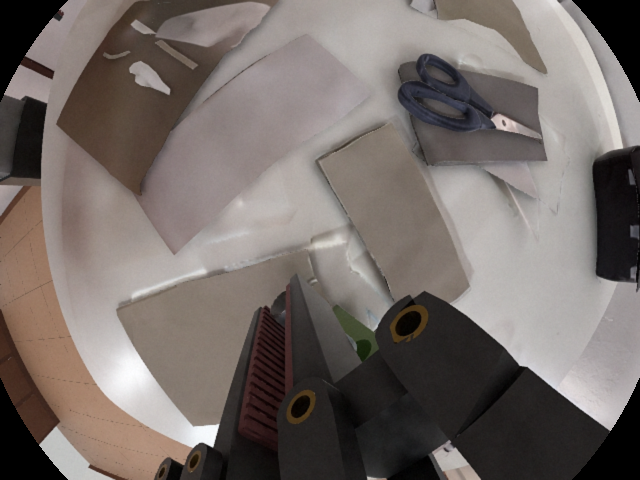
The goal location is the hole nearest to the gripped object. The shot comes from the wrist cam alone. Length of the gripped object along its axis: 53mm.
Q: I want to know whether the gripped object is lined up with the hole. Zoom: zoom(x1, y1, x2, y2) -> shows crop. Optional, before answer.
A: zoom(300, 310, 400, 410)
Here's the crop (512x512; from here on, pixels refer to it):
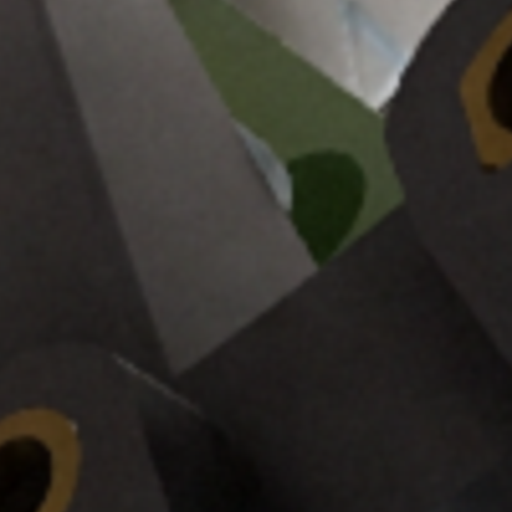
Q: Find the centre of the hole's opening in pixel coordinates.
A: [281, 225]
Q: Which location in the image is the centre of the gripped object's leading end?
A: [241, 212]
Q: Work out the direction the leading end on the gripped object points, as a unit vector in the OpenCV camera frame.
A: [0.62, 0.66, 0.42]
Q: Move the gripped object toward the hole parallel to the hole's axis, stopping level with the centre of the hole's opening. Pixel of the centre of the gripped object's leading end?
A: [252, 223]
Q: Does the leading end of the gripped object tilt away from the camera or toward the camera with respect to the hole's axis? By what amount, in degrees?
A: Away, 15 deg
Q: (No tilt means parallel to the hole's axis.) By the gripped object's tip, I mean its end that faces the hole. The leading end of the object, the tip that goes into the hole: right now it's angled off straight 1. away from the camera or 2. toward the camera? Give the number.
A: 1
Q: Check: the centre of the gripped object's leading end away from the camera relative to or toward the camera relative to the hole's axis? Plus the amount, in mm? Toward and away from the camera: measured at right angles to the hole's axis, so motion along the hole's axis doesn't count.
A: Away, 4.2 mm
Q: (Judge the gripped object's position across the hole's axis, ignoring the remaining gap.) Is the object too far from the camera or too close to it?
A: Too far from the camera, by 4.2 mm.
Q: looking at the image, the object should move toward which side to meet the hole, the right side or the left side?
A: the right side
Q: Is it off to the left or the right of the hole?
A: left
